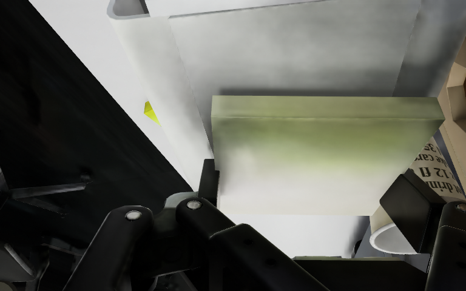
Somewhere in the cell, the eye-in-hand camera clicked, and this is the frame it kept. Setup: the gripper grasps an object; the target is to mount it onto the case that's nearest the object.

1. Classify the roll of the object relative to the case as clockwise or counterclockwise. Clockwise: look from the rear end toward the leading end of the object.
Clockwise

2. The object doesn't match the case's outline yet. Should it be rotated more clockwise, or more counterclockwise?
It should be rotated more counterclockwise.

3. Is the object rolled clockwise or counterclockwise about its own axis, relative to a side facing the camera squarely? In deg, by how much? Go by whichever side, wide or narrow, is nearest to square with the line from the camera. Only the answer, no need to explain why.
Clockwise, 13°

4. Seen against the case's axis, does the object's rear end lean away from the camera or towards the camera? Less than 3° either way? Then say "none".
none

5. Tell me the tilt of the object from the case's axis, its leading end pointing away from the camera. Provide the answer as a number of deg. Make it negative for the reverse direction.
0

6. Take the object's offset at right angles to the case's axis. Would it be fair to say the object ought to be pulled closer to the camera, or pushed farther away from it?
pulled

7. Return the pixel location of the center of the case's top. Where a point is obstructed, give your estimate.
x=299, y=124

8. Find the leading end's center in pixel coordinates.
x=305, y=156

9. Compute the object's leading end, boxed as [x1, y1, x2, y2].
[211, 95, 436, 198]

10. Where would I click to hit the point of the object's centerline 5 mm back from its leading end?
x=306, y=166

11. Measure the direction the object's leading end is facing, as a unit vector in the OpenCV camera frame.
[0.02, -0.82, 0.58]

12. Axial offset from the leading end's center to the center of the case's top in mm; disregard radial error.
5 mm

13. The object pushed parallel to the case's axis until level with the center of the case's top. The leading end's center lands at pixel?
x=304, y=147
